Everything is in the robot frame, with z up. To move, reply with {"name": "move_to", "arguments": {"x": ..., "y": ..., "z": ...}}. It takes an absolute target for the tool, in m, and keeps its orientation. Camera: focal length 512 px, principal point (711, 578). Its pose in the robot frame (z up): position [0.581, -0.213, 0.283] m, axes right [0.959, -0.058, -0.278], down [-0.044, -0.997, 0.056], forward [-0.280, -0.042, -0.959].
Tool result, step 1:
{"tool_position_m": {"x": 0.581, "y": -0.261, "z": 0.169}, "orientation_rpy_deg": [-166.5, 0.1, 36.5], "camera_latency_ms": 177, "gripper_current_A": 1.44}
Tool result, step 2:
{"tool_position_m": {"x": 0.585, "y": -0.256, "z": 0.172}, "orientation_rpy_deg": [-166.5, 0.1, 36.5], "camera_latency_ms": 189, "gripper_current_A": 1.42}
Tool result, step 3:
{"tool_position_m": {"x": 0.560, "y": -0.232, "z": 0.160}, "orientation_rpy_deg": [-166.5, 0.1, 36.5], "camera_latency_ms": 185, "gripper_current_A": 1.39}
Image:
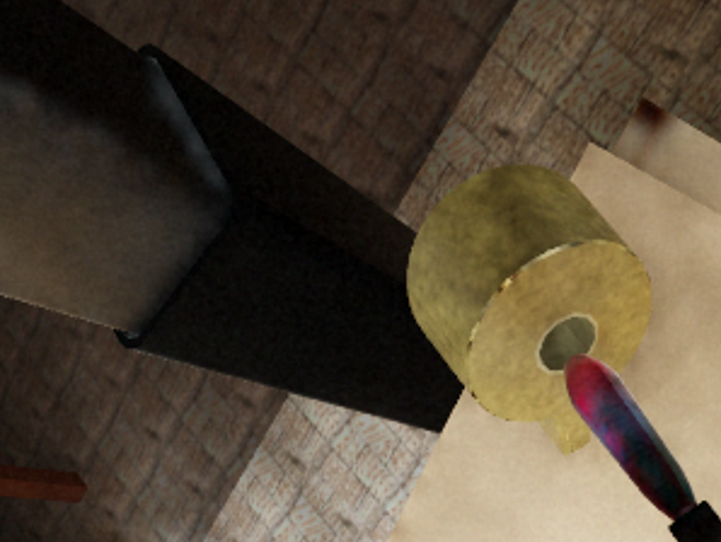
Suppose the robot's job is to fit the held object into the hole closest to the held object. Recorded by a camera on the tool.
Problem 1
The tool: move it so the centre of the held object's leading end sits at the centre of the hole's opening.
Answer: {"name": "move_to", "arguments": {"x": 0.555, "y": -0.223, "z": 0.157}}
